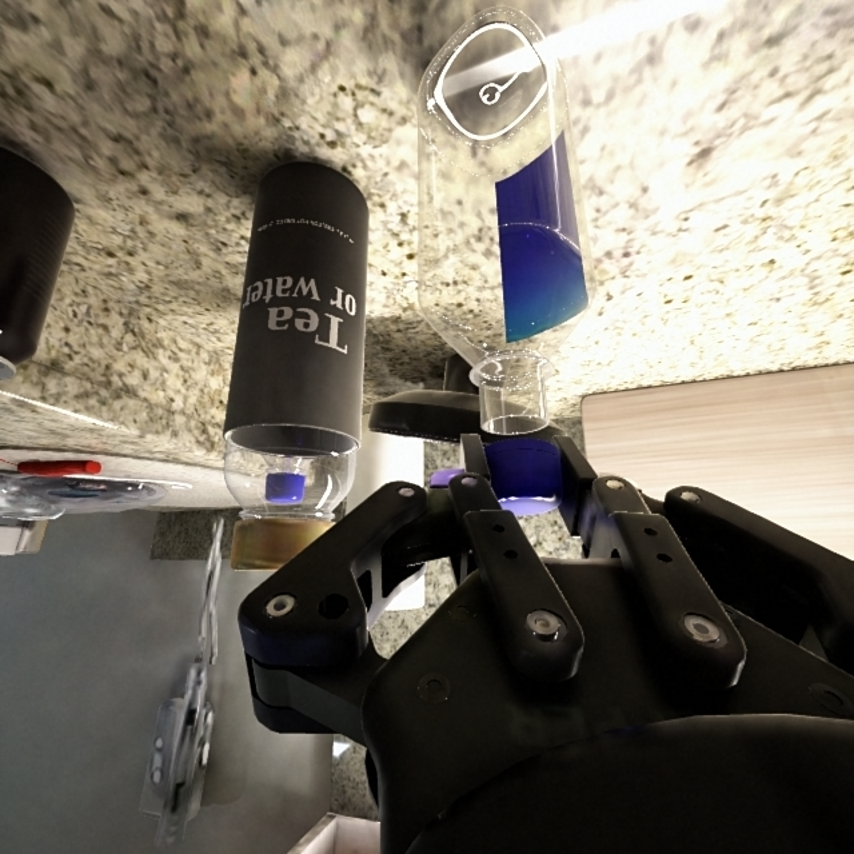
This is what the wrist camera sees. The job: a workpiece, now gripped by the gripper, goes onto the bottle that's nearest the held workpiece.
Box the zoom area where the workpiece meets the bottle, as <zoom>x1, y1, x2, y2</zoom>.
<zoom>450, 390, 590, 530</zoom>
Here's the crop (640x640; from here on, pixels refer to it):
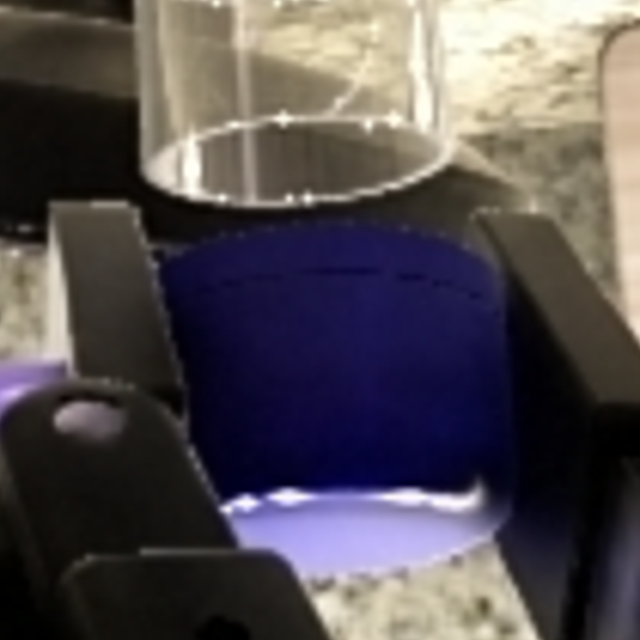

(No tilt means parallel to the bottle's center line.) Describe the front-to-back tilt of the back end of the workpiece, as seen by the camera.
Leaning toward the camera
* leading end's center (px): [309, 297]
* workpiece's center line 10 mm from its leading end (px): [318, 414]
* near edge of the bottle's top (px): [293, 112]
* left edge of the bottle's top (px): [141, 172]
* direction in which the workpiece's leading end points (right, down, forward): [0.02, -0.90, 0.44]
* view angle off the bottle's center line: 73°
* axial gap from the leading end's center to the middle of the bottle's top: 11.1 mm
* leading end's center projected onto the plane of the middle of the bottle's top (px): [300, 167]
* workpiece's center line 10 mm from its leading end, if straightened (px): [318, 419]
